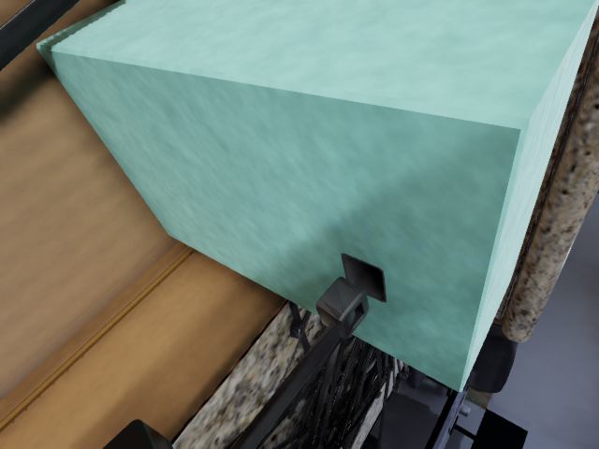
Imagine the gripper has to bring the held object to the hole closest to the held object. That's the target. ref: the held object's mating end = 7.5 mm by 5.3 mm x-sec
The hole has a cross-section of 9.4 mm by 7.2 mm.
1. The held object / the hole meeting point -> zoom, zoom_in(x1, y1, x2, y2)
zoom_in(170, 179, 440, 449)
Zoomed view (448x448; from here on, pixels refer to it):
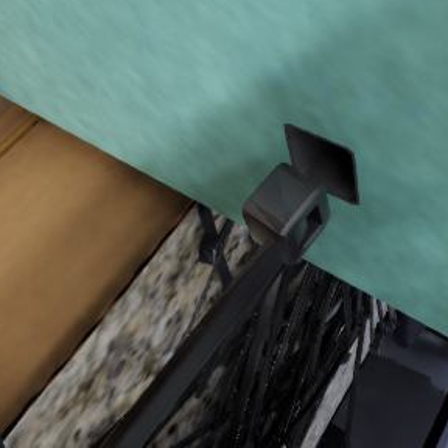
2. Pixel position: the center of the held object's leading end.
[310, 186]
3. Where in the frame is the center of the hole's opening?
[322, 165]
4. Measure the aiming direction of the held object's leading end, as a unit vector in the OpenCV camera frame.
[0.63, -0.67, 0.40]
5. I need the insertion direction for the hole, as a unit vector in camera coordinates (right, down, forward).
[0.58, -0.68, 0.46]
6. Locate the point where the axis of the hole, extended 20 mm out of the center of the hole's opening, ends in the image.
[205, 337]
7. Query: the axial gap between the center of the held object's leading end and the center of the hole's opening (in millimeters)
2.6 mm
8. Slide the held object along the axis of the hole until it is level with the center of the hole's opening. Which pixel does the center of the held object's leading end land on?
[323, 166]
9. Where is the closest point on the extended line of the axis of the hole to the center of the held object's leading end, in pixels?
[308, 185]
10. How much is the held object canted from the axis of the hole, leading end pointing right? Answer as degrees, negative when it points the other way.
+3
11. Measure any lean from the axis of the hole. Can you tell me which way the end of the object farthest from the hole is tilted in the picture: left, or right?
Left
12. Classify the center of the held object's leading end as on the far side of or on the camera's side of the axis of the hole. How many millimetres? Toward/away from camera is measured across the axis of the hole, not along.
0.0 mm
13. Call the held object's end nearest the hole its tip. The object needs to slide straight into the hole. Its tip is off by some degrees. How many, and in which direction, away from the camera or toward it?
3 degrees, toward the camera.
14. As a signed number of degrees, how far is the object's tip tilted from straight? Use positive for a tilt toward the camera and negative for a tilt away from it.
+3°
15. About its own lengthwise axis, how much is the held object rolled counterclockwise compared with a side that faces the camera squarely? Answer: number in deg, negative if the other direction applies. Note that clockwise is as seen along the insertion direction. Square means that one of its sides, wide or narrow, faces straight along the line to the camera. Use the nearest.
+23
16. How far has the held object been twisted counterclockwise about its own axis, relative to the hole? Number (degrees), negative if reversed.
-1
